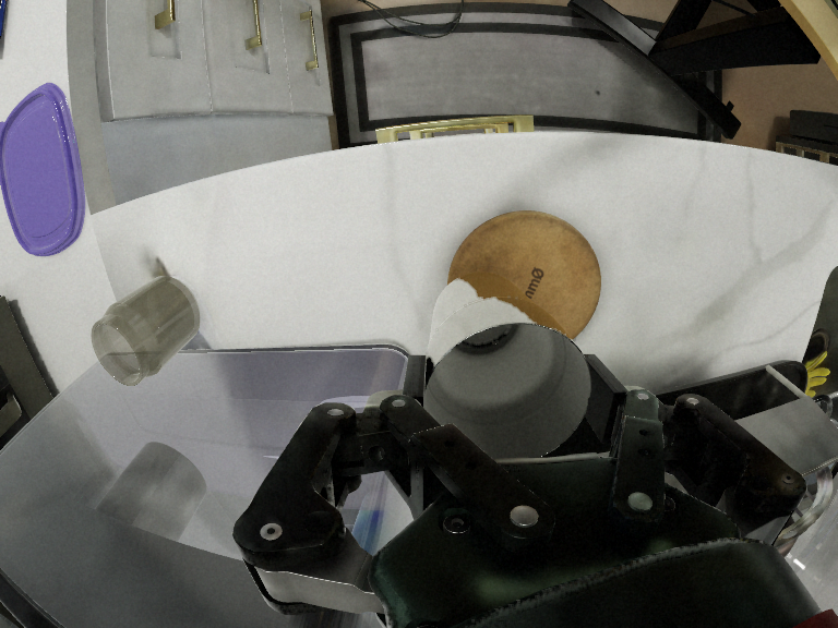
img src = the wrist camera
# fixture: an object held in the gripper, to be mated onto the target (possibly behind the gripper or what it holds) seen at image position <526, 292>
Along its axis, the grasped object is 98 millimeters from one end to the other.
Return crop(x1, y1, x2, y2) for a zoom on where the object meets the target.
crop(290, 130, 730, 570)
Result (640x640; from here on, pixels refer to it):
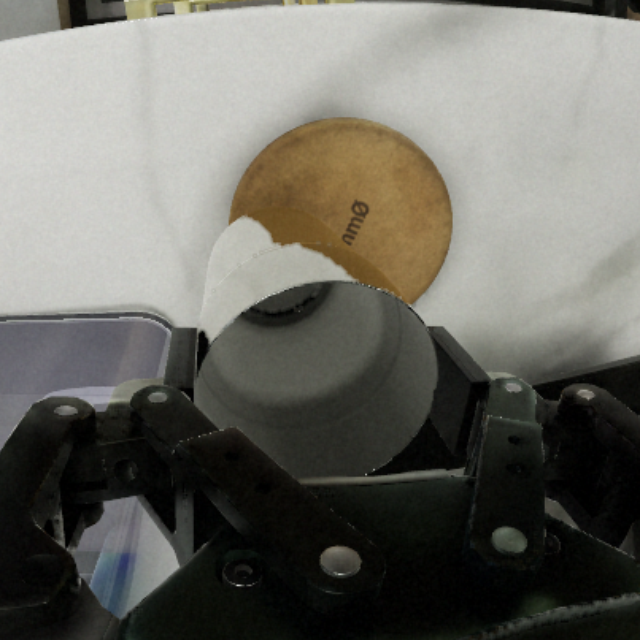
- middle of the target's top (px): [344, 235]
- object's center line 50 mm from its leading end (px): [292, 318]
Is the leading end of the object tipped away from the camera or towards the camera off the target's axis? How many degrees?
away, 4 degrees
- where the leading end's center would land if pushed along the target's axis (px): [273, 255]
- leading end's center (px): [274, 266]
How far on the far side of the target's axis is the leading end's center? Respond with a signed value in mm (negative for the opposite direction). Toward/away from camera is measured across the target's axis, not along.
3
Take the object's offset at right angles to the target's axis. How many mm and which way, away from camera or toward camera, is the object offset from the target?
3 mm away from the camera.
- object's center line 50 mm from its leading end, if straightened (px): [277, 330]
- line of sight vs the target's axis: 25 degrees
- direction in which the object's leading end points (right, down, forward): [0.01, -0.36, 0.93]
